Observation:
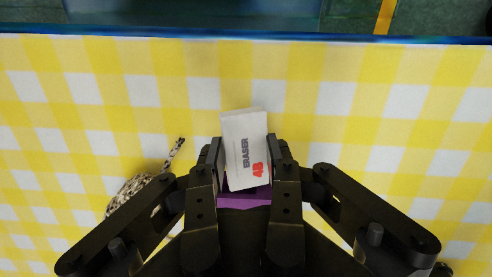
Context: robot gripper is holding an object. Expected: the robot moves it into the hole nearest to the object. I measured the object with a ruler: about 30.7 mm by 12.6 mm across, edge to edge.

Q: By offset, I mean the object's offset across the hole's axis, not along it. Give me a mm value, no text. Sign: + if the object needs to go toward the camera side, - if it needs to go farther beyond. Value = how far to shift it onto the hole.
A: -3
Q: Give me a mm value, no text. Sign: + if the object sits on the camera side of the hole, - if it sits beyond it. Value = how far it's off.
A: 3
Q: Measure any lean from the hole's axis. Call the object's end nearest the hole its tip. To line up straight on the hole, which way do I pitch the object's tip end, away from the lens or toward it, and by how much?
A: Away from the lens, 22°
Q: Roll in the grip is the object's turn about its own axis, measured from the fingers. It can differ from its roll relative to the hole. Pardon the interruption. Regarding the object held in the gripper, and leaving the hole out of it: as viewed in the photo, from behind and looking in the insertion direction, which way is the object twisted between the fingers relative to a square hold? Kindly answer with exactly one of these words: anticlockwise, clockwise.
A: anticlockwise
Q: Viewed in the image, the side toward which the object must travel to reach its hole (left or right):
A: Left
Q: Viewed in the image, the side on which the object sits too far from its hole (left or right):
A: Right
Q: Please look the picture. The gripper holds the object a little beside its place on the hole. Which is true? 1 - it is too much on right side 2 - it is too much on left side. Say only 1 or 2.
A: 1
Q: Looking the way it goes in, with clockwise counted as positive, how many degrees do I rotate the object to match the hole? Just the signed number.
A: +19
